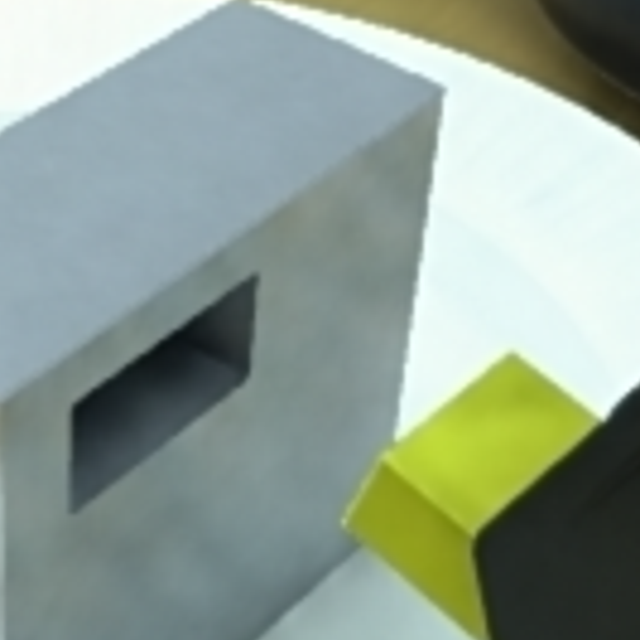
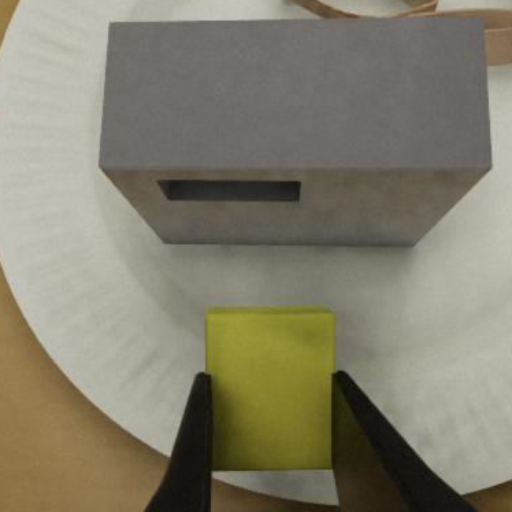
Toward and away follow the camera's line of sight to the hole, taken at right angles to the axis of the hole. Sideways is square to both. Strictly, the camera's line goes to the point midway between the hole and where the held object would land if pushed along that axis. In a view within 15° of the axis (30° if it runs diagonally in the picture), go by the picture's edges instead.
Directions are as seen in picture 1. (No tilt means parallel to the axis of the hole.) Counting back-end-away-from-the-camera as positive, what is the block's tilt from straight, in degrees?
11 degrees
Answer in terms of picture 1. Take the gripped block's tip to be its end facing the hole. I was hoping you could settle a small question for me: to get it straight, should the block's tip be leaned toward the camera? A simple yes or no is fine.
No
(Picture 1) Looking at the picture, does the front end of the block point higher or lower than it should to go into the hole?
higher
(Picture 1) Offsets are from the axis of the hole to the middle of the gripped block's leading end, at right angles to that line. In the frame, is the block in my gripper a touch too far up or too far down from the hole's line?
up
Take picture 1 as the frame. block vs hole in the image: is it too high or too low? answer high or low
high
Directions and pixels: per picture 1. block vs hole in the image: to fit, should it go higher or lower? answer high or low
low
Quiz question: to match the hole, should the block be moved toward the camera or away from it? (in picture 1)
Toward it
